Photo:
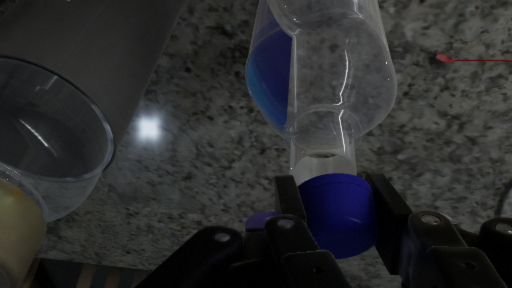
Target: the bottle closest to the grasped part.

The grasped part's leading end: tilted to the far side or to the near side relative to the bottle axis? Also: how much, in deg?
7.4 deg to the near side
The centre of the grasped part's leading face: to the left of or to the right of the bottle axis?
Right
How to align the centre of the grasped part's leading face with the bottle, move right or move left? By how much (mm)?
2.8 mm left
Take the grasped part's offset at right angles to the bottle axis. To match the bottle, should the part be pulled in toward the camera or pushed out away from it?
Pulled in
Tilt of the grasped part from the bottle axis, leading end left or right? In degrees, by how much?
5.8 deg left
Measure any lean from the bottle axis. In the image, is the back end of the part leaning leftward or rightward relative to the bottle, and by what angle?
Rightward, 5.8°
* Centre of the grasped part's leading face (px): [331, 196]
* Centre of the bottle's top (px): [322, 172]
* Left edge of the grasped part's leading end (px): [291, 200]
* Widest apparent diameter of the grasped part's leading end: 81 px
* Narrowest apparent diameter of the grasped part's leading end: 43 px
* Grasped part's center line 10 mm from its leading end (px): [334, 219]
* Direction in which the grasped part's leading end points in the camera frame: [-0.03, -0.77, 0.64]
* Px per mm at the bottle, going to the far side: 1.8
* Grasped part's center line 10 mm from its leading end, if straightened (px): [331, 217]
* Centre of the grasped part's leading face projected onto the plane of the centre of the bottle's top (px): [330, 181]
